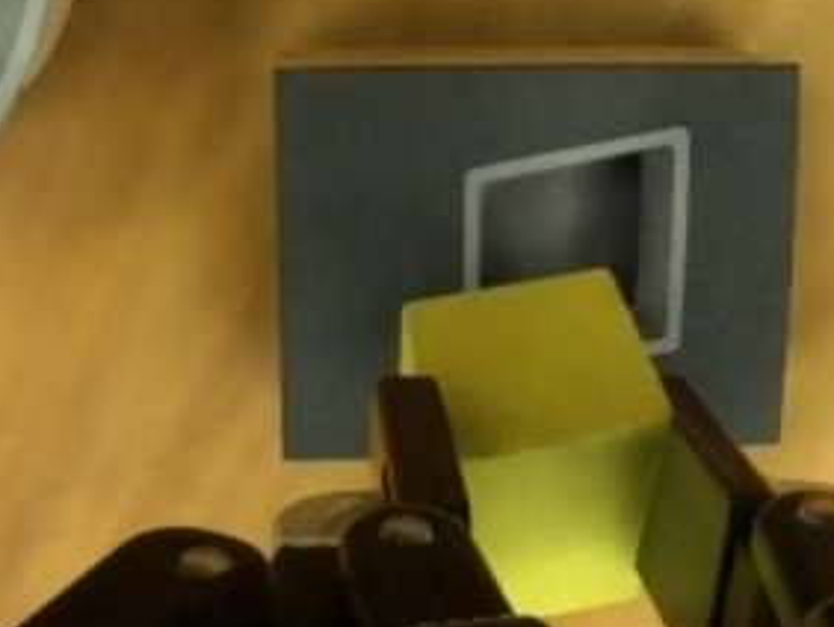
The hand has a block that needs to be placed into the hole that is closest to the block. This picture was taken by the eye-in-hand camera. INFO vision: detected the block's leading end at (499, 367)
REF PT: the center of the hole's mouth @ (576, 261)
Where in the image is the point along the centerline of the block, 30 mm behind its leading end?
(533, 518)

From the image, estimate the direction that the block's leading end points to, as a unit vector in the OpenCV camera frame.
[0.00, -0.51, 0.86]

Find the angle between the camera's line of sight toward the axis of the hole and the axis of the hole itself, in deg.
17°

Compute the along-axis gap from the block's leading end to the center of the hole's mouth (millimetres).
20.0 mm

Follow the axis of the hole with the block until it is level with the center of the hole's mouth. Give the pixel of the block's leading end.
(481, 328)

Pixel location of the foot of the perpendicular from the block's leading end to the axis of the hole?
(604, 294)

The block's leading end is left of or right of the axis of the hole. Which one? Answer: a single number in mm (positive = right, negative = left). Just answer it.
-14.0

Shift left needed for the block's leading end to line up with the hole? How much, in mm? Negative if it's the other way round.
-14.0

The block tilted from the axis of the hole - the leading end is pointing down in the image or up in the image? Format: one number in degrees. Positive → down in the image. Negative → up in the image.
-20

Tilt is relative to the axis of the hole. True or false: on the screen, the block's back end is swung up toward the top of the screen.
False

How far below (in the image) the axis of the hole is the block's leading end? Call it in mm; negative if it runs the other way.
10.3

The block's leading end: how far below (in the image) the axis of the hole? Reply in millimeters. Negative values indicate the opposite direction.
10.3
